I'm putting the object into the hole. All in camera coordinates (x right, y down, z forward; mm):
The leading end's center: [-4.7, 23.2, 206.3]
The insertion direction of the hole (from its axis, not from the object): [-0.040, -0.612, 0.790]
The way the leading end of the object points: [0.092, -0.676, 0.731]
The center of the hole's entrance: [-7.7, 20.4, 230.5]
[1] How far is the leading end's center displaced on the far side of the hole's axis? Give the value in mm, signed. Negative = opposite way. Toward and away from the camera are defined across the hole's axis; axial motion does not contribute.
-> -12.6
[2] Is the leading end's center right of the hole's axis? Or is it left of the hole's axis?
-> Right
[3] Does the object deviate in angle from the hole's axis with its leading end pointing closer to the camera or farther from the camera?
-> Closer
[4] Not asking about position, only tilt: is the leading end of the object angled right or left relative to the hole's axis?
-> Right
